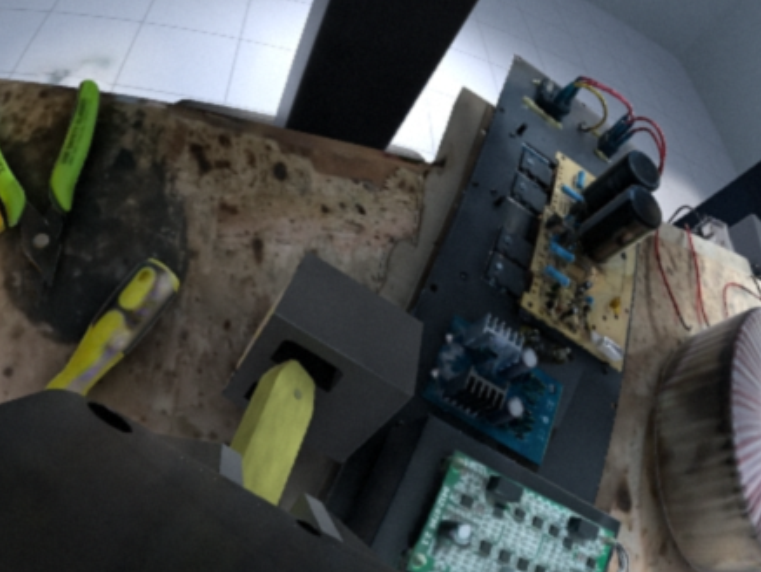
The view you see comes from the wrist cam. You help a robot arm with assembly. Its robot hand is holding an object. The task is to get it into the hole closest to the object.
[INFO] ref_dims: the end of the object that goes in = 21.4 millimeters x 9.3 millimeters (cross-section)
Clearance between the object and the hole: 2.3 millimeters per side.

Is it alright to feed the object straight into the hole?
No. Swing the object's rear end 3° to the near side, pivoting on its leading end. Roll it 25° counterclockwise, as seen from its rear end. Shift the object 2.5 mm right and 2.2 mm to the near side. Then guide it straight in.
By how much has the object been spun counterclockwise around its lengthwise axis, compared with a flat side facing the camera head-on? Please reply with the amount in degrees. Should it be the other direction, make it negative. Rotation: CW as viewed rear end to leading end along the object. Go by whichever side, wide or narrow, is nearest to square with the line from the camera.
-36
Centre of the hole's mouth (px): (307, 365)
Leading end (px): (297, 372)
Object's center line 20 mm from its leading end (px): (280, 410)
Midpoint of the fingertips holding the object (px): (246, 514)
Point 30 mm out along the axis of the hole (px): (284, 422)
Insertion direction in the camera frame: [0.26, -0.53, 0.80]
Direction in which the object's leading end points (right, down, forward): [0.29, -0.57, 0.77]
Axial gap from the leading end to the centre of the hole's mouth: 2.9 mm
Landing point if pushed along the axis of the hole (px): (299, 367)
